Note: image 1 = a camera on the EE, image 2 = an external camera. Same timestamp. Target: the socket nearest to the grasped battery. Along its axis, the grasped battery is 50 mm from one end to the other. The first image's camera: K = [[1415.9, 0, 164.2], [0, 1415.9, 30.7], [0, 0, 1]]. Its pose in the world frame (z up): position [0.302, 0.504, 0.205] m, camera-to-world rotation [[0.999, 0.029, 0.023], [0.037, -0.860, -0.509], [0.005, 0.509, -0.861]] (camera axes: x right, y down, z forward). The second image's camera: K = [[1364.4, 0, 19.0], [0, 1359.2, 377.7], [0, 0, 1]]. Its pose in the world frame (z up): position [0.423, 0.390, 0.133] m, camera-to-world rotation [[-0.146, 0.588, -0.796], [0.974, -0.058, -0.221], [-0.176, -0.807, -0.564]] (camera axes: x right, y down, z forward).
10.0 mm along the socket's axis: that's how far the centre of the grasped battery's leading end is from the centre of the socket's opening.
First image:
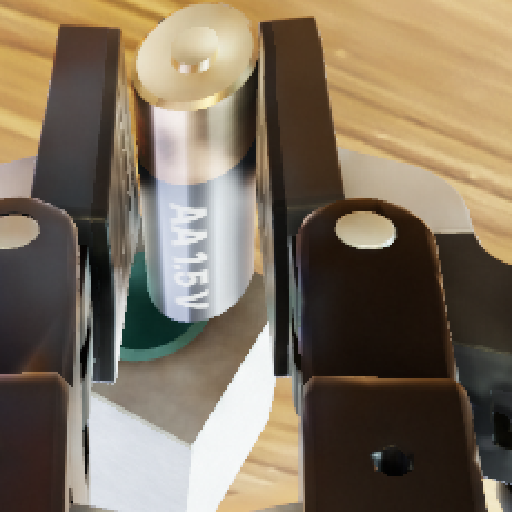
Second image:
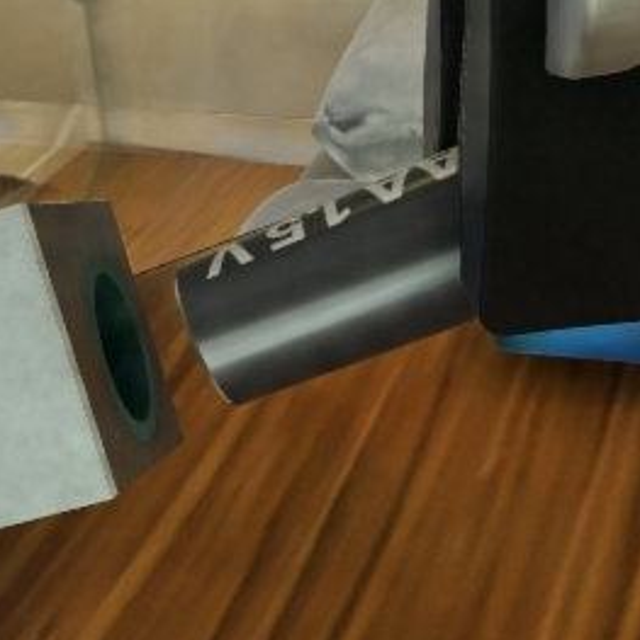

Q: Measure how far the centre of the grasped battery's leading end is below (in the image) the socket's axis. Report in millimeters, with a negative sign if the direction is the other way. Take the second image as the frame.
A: 1

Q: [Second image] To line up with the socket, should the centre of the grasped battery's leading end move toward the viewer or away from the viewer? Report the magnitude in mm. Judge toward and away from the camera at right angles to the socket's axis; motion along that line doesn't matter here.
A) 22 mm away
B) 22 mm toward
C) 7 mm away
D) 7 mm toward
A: C
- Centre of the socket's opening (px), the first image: (149, 304)
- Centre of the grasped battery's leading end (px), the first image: (200, 279)
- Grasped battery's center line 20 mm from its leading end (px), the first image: (198, 197)
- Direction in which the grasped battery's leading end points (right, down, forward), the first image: [0.03, 0.64, 0.77]
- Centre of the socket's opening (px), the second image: (122, 346)
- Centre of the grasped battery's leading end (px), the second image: (201, 337)
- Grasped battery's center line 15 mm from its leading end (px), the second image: (347, 278)
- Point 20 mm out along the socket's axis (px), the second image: (307, 290)
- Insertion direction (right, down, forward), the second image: [-0.89, 0.27, 0.36]
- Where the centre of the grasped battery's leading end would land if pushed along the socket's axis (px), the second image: (107, 365)
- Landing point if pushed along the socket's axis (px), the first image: (196, 319)
